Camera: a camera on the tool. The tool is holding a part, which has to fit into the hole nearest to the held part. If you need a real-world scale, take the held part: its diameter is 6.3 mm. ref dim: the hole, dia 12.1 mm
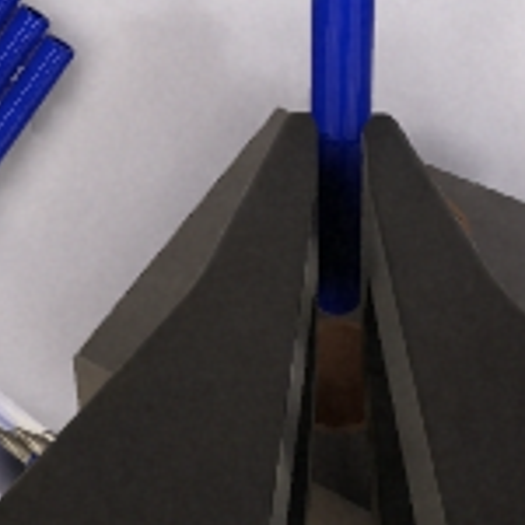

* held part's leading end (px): (337, 301)
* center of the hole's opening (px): (335, 373)
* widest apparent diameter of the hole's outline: 114 px
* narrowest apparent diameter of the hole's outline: 101 px
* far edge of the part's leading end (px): (339, 281)
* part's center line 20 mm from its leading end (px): (340, 139)
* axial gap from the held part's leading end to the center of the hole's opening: 8.3 mm
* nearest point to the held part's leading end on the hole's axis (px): (338, 322)
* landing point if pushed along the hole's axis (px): (334, 351)
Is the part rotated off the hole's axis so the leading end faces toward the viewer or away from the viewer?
toward
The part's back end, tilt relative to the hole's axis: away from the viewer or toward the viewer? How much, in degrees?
away, 10 degrees
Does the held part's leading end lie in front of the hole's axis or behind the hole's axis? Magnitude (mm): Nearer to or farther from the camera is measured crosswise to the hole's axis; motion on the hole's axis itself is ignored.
behind, 2.6 mm
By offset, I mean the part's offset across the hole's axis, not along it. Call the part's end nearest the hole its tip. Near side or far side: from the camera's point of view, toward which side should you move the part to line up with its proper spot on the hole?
Near side
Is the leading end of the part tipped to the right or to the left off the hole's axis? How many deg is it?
right, 2 degrees
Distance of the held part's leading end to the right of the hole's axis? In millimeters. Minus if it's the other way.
-0.3
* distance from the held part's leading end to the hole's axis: 2.6 mm
